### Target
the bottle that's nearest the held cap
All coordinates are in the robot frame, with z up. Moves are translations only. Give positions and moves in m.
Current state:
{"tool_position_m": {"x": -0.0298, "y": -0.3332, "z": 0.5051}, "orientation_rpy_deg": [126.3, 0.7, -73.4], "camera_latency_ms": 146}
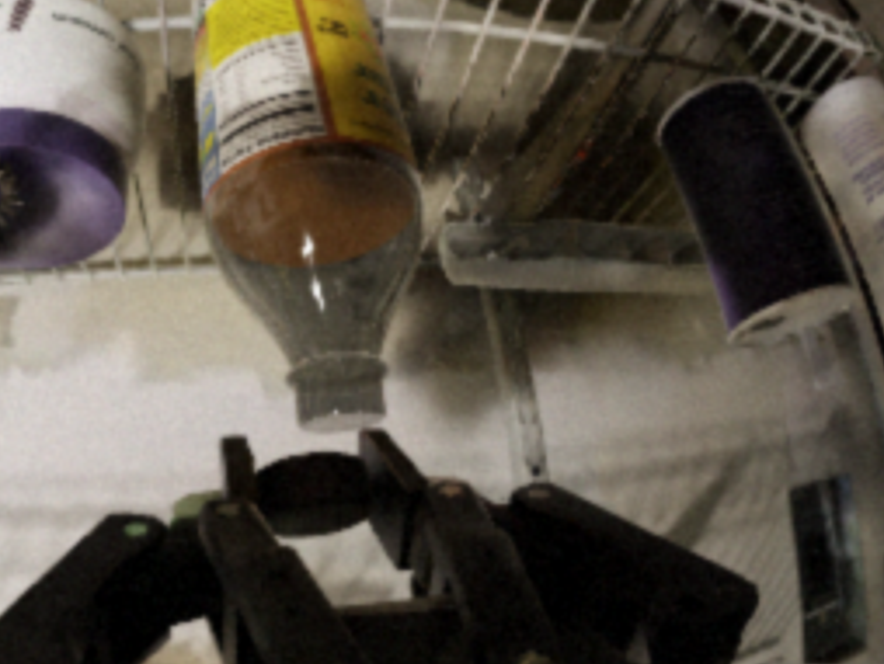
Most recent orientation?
[126.3, 0.7, -73.4]
